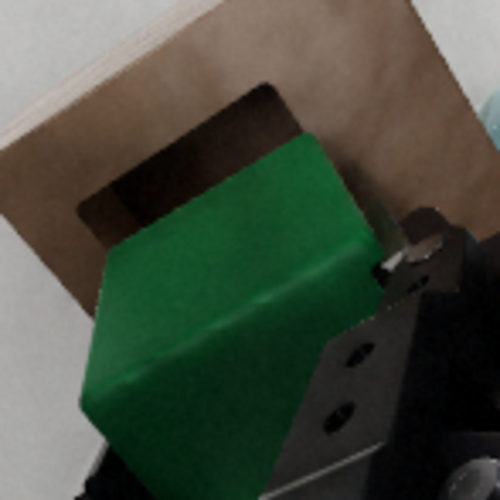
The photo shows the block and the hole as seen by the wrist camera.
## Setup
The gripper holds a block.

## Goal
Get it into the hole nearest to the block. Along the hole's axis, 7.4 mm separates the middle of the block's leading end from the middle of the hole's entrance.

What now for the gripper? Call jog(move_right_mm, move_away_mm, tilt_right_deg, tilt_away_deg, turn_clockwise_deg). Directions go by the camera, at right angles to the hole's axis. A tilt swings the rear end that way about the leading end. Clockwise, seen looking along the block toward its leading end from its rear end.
jog(-5.1, -8.3, -1, -1, -3)
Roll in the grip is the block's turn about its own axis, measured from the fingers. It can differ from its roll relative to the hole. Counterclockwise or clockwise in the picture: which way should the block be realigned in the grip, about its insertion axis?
counterclockwise
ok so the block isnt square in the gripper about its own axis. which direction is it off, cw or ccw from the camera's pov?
cw
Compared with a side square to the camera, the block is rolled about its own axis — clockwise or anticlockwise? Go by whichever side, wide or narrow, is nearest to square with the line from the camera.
Anticlockwise
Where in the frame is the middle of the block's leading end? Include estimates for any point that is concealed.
[266, 277]
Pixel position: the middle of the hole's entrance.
[235, 232]
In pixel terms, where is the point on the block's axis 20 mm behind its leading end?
[279, 329]
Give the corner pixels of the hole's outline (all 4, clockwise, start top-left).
[71, 208], [268, 78], [387, 255], [205, 370]
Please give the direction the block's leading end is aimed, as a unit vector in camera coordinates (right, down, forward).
[-0.13, -0.28, 0.95]
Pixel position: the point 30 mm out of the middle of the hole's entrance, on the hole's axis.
[245, 302]
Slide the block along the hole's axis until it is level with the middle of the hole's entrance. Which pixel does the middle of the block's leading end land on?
[263, 261]
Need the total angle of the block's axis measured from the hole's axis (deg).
1.2 degrees
